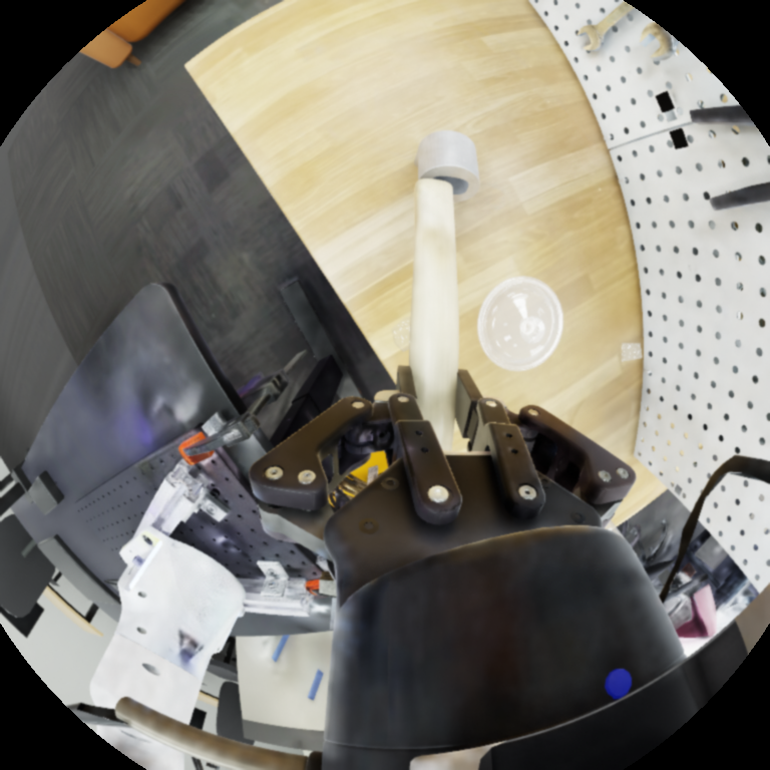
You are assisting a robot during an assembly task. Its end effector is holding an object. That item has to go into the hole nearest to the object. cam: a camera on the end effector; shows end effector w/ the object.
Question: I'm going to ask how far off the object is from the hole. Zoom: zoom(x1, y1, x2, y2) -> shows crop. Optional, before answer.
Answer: zoom(320, 130, 510, 320)
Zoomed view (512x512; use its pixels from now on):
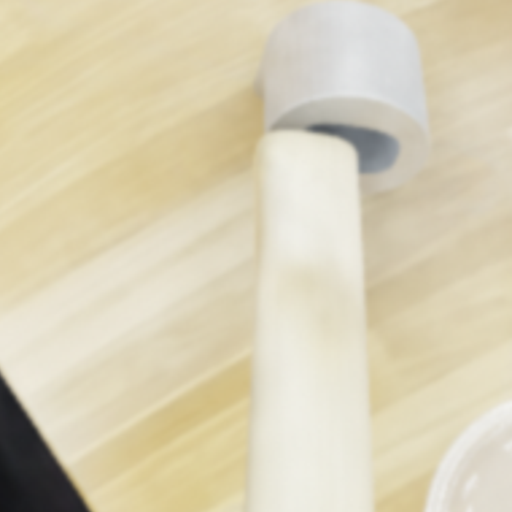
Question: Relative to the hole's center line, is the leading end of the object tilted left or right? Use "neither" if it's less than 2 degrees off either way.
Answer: neither
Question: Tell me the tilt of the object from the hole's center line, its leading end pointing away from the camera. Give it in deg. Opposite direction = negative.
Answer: 5
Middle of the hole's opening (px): [347, 149]
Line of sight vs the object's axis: 45 degrees
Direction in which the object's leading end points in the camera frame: [0.06, -0.99, 0.15]
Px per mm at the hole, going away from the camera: 2.2
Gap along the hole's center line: 2 mm
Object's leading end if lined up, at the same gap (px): [347, 155]
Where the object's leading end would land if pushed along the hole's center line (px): [305, 148]
